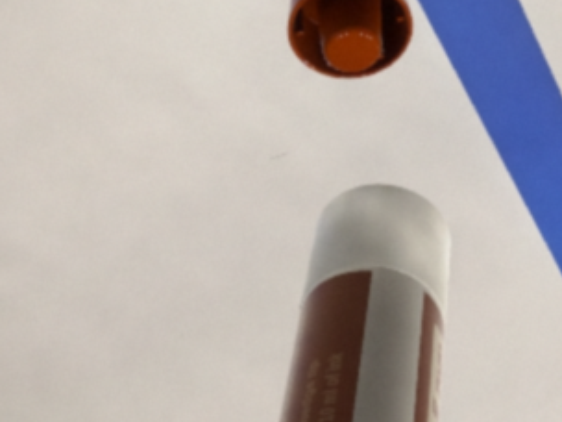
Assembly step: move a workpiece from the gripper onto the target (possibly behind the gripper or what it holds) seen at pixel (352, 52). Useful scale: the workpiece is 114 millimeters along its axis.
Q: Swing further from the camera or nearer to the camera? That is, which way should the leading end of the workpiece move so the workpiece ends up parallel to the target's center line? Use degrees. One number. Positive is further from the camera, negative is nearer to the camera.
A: -9.5
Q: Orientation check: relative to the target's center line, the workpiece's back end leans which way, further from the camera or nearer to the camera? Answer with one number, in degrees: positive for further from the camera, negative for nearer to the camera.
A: -9.5
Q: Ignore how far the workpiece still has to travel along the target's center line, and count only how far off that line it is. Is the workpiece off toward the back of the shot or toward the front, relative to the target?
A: Toward the back
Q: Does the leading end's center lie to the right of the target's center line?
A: yes
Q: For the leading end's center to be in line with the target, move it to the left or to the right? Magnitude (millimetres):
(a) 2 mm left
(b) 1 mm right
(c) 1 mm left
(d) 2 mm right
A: a
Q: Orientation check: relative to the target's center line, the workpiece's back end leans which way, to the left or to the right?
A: left
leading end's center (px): [382, 237]
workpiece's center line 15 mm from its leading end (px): [372, 314]
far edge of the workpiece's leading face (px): [385, 289]
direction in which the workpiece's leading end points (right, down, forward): [0.09, -0.58, 0.81]
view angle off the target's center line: 39.0 degrees
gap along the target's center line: 36 mm
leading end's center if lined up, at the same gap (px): [367, 226]
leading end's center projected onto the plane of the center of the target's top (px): [365, 63]
